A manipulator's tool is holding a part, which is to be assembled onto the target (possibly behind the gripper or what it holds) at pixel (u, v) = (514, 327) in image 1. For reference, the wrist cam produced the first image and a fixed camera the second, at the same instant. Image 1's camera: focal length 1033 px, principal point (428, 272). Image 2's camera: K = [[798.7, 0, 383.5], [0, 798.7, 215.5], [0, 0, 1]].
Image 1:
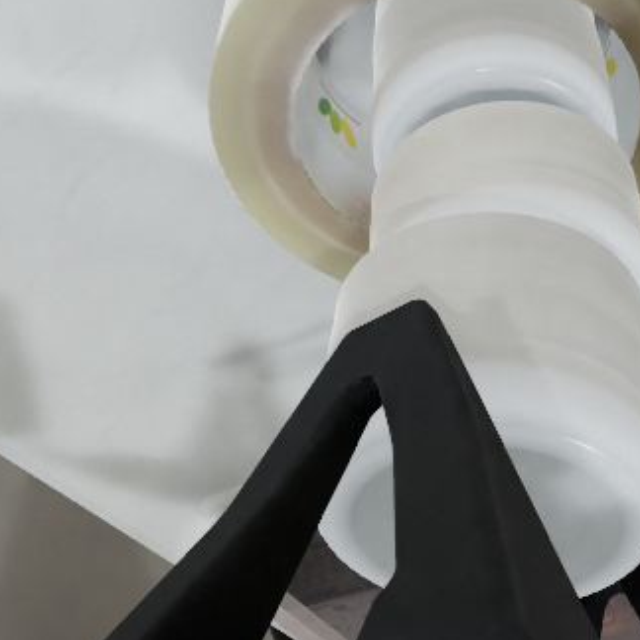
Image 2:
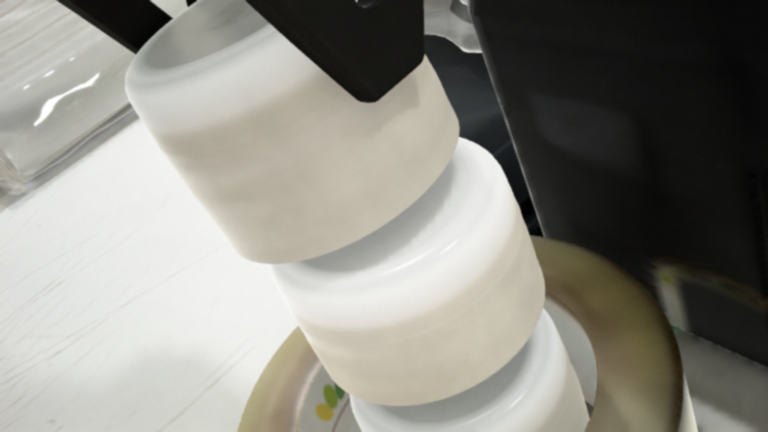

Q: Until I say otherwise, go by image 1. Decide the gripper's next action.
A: Swing the part's back end 4° to the right and 3° away from the viewer, pivoting on its leading end. Move the part 4.4 mm to the right and 6.8 mm away from the viewer. Then guide it straight on.

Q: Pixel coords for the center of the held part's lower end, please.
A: (489, 330)

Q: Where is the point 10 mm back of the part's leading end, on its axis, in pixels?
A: (489, 374)

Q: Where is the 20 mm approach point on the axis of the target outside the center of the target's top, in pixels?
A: (523, 417)

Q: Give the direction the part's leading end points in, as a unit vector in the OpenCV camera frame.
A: [0.06, -0.69, 0.72]

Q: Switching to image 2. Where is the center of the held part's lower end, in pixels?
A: (339, 173)

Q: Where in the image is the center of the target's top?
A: (377, 202)

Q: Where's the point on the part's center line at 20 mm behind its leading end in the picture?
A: (292, 94)

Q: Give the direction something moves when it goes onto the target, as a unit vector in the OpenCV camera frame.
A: [0.36, 0.75, 0.56]

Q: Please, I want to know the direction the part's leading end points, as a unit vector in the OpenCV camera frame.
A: [0.43, 0.74, 0.52]

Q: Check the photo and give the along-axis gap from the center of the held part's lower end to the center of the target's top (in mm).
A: 6.2

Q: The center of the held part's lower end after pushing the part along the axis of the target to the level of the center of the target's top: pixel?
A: (351, 196)

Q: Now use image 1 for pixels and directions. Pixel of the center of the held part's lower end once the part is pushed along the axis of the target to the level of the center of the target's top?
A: (487, 304)

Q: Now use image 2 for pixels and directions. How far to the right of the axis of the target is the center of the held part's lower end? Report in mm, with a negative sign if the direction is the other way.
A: -4.4

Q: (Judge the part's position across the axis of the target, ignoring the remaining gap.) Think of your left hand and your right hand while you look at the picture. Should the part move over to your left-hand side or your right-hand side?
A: It should move over to the right-hand side.

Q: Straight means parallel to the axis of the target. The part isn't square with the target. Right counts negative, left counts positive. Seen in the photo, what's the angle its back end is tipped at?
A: 4°
